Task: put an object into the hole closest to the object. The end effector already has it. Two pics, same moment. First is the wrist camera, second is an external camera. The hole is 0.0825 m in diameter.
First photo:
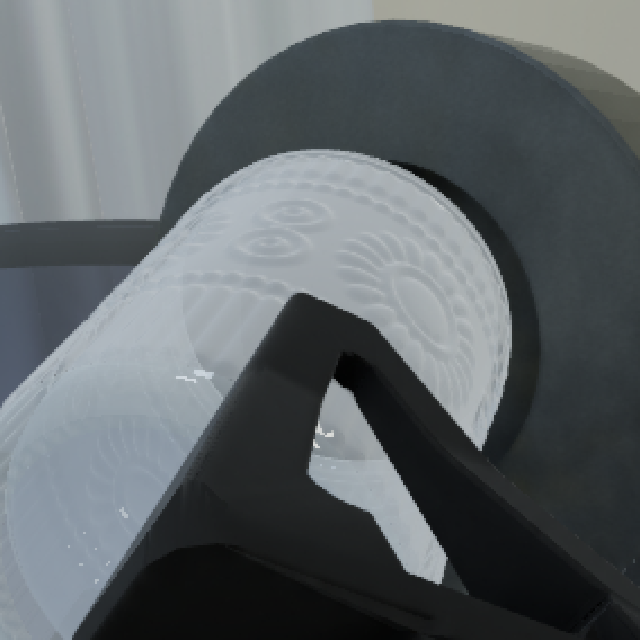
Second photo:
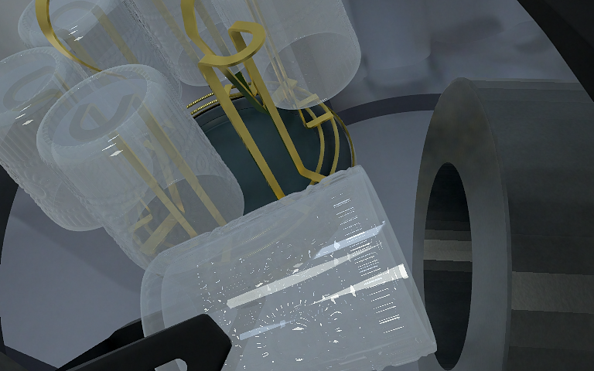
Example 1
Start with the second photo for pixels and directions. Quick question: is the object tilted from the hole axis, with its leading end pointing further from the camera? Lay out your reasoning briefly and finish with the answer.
If it were straight, the object would be seen about 82° from end-on
It's seen about 87° from end-on
Its rear end leans 87 - 82 = 5° further from the camera, so its leading end points nearer to the camera
Final answer: No
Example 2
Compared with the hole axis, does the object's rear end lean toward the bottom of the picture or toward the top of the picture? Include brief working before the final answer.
Leading end at (396, 254)
50 mm back along its center line: (281, 297)
If it were straight, that would be at (273, 248)
The difference has a component of 49.5 px toward the bottom of the picture
At about 2.48 px/mm, that's 49.5 / 2.48 = 20.0 mm
Its rear end leans asin(20.0 / 50) = 24° that way, so its leading end points toward the top of the picture
Final answer: Down
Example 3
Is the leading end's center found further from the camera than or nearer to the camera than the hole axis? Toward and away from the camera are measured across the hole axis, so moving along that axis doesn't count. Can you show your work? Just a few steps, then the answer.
The second photo: leading end at (396, 254), hole at (442, 263)
The first photo: leading end at (334, 315), hole at (375, 331)
Let g be the gap along the axis, d the offset away from the second photo's camera, and s the offset downward in the second photo
s ≈ -2.8 mm
In the second photo it looks 17.8 mm out along the axis: 0.97 g + 0.22 d = 17.8
In the first photo it looks -5.7 mm across the axis (down is positive): 0.64 d + 0.77 s = -5.7
Solving: g = 19.6 mm, d = -5.5 mm
Final answer: Nearer
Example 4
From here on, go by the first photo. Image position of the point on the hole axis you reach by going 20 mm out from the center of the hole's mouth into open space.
(330, 343)
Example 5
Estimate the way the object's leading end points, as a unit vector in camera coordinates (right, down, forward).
[0.29, -0.30, 0.91]
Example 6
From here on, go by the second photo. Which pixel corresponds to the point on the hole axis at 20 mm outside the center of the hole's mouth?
(393, 260)
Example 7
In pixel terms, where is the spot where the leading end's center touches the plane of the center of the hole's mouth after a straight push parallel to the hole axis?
(446, 256)
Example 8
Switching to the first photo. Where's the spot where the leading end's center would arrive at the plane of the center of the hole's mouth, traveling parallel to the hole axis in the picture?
(378, 305)
